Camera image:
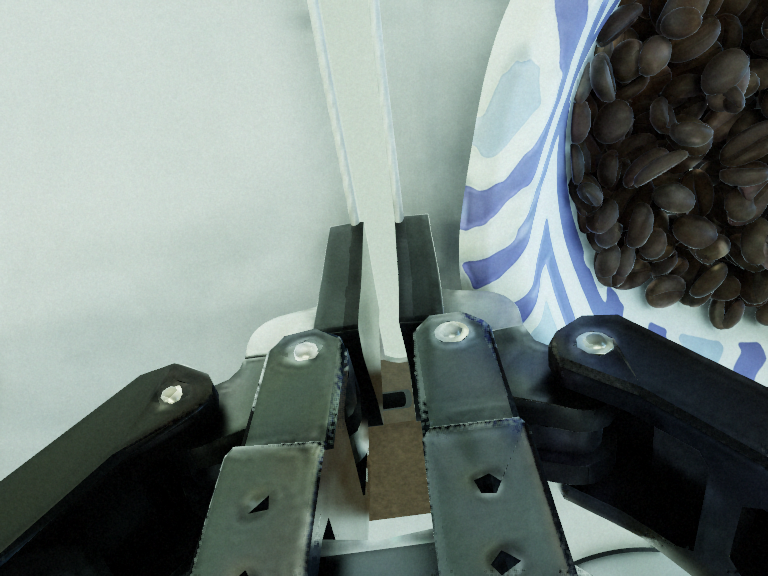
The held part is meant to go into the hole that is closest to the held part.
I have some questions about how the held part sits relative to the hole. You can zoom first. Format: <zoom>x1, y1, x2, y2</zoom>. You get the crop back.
<zoom>260, 180, 500, 420</zoom>
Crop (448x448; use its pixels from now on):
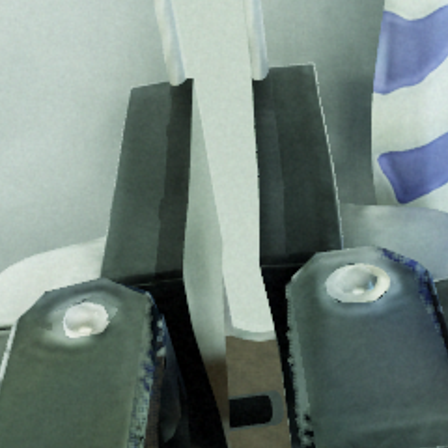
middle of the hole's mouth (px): (224, 414)
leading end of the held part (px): (260, 336)
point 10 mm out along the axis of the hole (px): (211, 353)
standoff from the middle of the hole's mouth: 8 mm
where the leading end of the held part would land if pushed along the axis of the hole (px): (269, 383)
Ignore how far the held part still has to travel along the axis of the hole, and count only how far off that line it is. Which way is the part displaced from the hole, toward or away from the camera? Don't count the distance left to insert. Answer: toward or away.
away
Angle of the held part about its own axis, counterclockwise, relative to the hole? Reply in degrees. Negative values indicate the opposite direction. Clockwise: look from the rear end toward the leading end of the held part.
-11
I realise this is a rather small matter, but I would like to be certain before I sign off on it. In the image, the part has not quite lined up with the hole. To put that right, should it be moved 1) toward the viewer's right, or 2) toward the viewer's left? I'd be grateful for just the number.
2
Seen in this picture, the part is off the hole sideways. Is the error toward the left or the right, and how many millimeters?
Toward the right, 6 mm
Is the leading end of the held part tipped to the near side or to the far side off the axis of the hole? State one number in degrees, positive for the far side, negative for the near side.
0
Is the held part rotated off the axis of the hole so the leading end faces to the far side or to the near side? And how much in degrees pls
0°
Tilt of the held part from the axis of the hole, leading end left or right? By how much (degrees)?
left, 1°
